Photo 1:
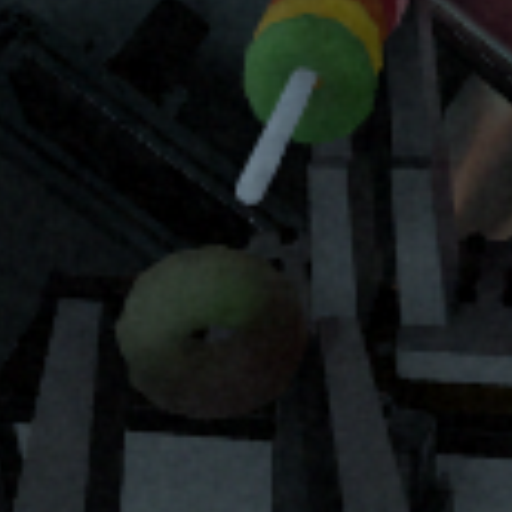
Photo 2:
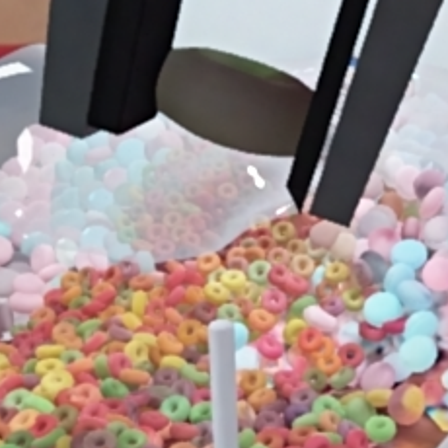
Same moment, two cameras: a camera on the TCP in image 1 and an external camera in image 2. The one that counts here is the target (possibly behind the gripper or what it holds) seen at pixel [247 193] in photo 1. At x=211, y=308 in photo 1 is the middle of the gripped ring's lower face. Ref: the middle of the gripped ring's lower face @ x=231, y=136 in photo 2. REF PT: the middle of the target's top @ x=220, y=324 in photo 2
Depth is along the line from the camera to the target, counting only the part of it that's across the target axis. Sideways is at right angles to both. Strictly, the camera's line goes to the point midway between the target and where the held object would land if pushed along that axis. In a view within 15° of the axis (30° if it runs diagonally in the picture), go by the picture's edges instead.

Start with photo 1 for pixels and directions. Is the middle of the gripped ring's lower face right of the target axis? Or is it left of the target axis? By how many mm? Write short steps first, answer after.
Leading end at x=211, y=308, target at x=247, y=193
Gap along the axis ≈ 22.3 mm
Pushed straight on, it lands at x=266, y=195
Its miss has a component of 18.0 px right
Scale that way ≈ 8.88 px/mm
Offset = 18.0 / 8.88 = 2.0 mm
Answer: 2.0 mm right
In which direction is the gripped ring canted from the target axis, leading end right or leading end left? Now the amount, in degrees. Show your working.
Leading end at x=211, y=308
10 mm back along its center line: x=213, y=377
If it were straight, that would be at x=181, y=370
The difference has a component of 31.9 px right
At about 10.91 px/mm, that's 31.9 / 10.91 = 2.9 mm
Its tail end leans asin(2.9 / 10) = 17° that way, so its leading end points left
Answer: 17° left
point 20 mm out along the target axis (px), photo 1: x=196, y=292
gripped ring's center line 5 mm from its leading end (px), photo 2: x=243, y=91
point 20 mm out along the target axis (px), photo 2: x=212, y=157
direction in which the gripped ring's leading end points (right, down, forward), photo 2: [-0.31, 0.86, 0.40]
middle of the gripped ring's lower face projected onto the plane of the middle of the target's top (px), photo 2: x=239, y=323
